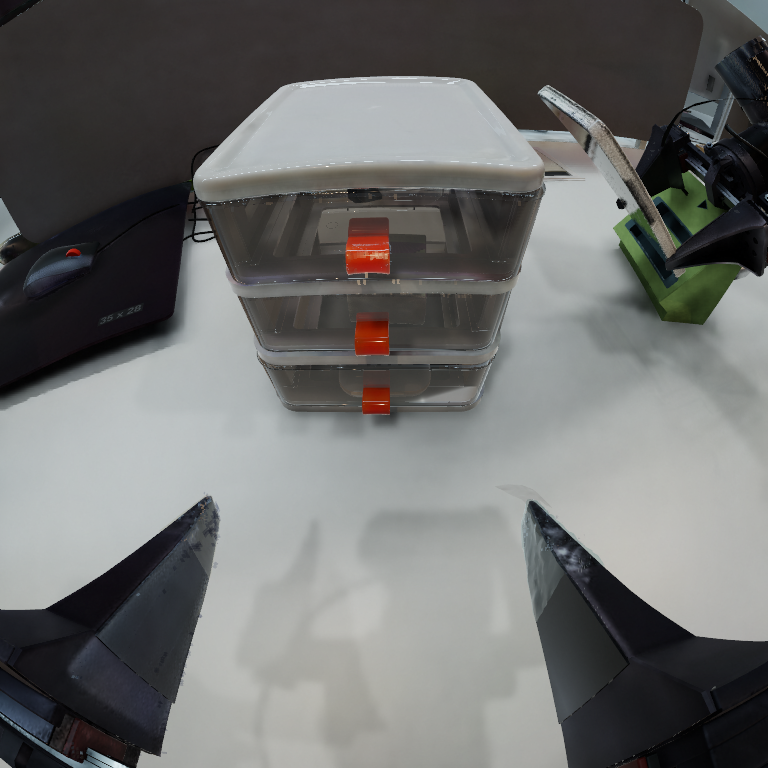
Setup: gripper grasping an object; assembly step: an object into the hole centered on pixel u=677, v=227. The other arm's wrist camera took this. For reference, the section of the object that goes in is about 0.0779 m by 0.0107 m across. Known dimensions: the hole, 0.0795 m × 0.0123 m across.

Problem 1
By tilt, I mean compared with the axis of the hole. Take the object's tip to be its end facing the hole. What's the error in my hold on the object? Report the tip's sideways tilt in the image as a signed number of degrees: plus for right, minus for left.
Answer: -7°
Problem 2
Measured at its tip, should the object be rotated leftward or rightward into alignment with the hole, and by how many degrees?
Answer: Rightward, 7°
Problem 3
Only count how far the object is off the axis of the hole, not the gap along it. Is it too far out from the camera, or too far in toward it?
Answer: Too far in toward the camera, 25.6 mm.
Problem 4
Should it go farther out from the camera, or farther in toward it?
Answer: Farther out from the camera, 25.6 mm.
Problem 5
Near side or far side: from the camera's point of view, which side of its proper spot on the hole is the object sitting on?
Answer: Near side
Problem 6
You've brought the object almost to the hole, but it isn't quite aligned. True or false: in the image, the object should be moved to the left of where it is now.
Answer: False
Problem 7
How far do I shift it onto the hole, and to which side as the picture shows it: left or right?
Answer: 24.8 mm to the right
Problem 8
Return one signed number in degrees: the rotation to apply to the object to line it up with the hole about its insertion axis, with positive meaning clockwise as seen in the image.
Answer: 2
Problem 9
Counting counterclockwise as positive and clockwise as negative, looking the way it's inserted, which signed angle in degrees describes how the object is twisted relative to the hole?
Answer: 2°
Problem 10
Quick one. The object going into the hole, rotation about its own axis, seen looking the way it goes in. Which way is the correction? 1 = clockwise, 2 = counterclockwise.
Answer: 1
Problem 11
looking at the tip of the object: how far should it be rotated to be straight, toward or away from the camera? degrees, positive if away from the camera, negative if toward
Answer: -6°
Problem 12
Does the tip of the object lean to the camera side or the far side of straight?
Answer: It leans to the far side, by 6°.
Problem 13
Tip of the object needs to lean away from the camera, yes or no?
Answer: No
